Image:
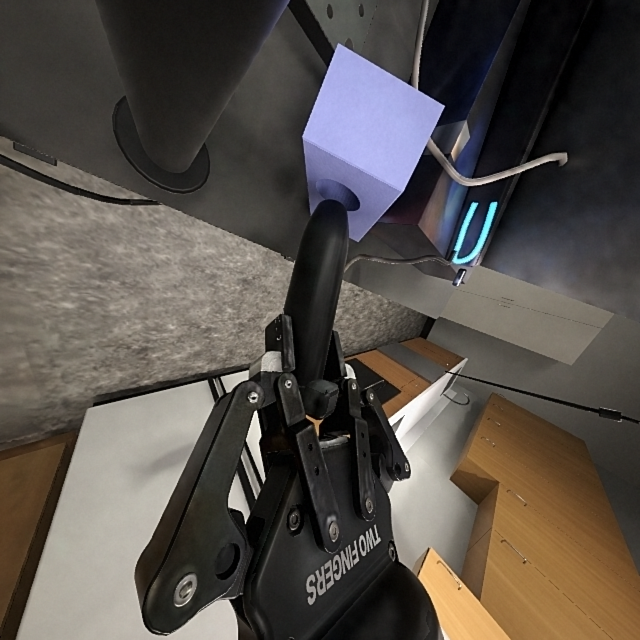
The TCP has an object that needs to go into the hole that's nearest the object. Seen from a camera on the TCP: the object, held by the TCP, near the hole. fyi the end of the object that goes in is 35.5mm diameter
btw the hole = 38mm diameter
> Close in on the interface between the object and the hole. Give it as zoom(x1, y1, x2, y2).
zoom(180, 170, 400, 390)
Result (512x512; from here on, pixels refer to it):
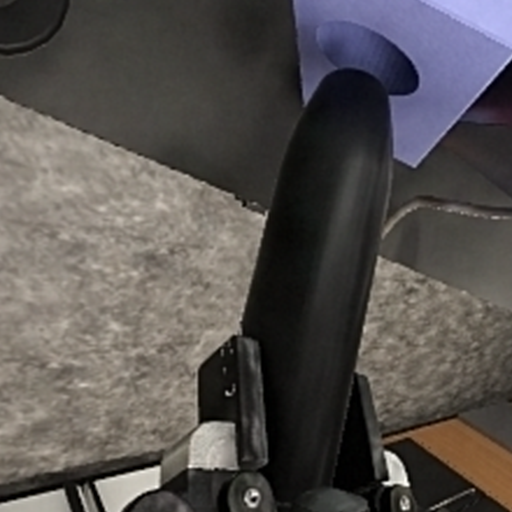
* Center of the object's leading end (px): [354, 92]
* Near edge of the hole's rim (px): [379, 33]
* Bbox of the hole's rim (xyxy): [316, 20, 419, 96]
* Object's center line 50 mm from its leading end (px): [325, 225]
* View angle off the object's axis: 51.8°
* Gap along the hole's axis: 8.7 mm
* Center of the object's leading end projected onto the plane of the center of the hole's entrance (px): [365, 68]
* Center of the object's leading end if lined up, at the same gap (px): [356, 87]
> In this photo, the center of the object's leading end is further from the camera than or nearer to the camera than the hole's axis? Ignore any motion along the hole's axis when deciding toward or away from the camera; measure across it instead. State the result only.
Further
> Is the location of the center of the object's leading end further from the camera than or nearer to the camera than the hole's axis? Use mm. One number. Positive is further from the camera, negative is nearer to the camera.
5.1
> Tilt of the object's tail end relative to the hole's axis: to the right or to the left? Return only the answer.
Right
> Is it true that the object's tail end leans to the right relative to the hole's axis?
Yes
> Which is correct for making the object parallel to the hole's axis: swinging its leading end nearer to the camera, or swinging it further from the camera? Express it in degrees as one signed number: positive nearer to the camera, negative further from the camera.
18.6
